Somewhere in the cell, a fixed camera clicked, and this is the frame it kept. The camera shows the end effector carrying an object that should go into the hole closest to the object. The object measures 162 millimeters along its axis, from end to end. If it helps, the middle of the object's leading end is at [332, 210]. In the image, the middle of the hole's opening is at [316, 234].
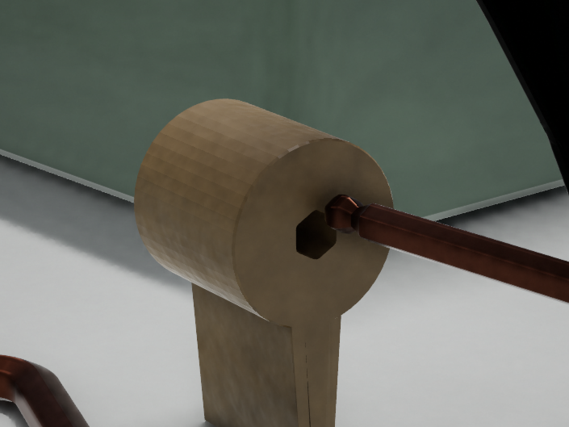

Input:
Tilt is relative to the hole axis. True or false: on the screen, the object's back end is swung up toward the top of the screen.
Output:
True
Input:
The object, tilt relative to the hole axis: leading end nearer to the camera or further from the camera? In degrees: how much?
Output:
Nearer, 6°
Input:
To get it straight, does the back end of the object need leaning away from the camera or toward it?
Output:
Toward the camera
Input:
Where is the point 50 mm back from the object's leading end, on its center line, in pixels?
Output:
[499, 262]
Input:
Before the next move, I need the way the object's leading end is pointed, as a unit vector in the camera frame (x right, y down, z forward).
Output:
[-0.67, -0.21, 0.71]
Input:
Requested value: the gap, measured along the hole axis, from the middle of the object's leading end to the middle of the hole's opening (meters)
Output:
0.0025 m
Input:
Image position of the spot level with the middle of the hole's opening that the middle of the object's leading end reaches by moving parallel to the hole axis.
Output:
[325, 207]
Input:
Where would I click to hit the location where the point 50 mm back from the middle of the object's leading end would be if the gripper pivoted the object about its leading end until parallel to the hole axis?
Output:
[475, 271]
